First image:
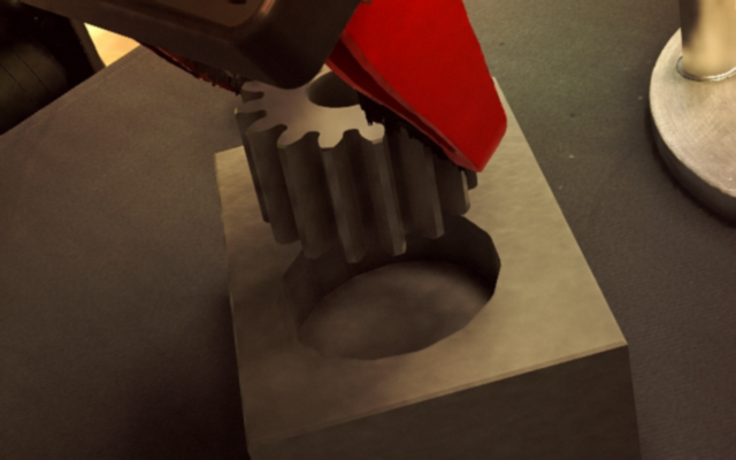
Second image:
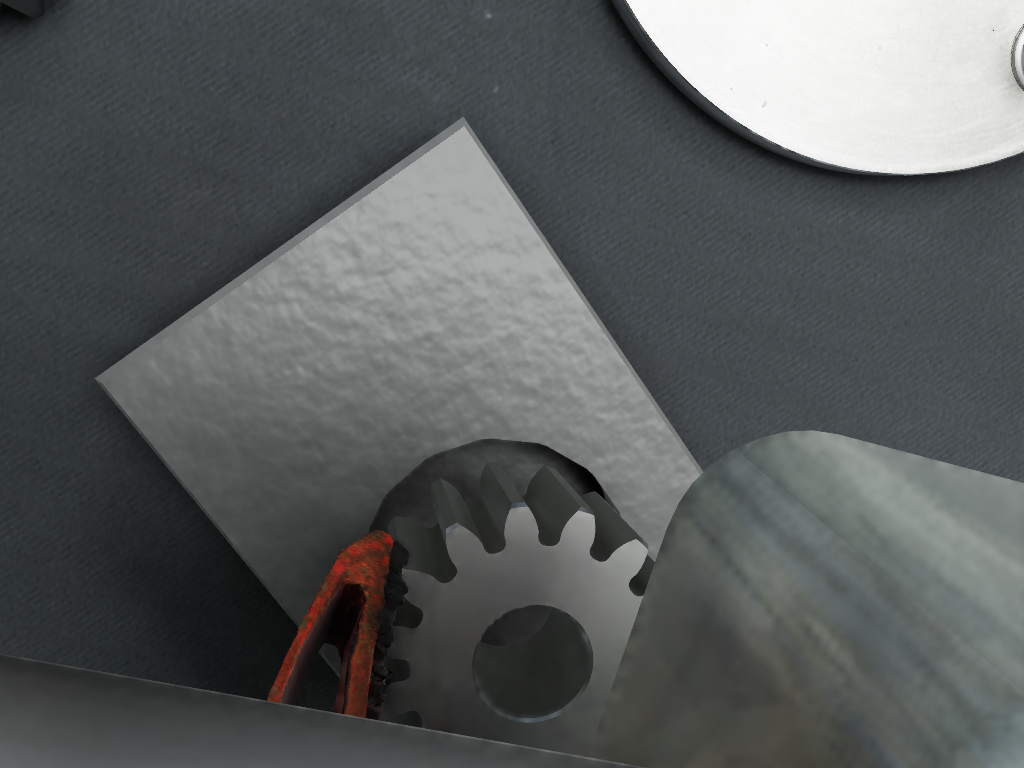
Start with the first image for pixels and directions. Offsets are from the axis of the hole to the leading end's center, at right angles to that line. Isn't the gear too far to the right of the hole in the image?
Yes
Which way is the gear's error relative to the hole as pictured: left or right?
Right
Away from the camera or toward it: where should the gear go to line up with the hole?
Toward it
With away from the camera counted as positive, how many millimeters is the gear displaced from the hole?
2.9 mm
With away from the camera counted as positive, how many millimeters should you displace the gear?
-2.9 mm
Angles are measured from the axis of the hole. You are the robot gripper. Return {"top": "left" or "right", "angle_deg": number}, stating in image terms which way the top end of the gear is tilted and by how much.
{"top": "right", "angle_deg": 3}
